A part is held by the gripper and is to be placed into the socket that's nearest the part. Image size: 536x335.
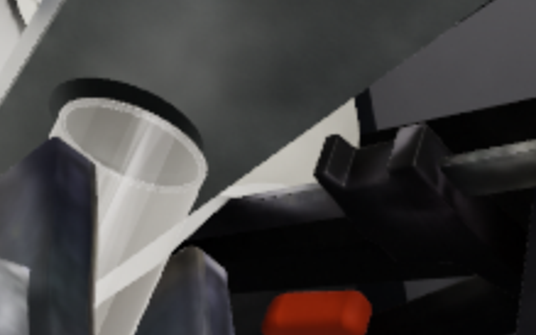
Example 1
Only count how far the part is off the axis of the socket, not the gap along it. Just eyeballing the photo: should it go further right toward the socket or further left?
It should go further left.

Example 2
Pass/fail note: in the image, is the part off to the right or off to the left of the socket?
Off to the right

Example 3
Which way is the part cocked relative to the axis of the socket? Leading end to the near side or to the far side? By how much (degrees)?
3° to the near side

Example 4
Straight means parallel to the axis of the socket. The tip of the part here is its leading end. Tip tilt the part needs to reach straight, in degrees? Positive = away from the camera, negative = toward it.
+3°

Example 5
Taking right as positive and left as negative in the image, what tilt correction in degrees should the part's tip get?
-3°

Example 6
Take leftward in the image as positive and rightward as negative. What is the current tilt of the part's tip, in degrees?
-3°

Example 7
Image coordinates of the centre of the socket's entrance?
[125, 129]

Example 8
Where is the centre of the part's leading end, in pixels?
[132, 145]

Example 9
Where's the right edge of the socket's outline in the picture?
[201, 159]

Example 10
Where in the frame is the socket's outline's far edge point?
[111, 164]

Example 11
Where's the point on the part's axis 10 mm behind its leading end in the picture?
[107, 200]

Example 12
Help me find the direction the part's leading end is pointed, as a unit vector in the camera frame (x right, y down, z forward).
[0.37, -0.84, 0.40]

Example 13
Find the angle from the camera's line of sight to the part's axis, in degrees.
64
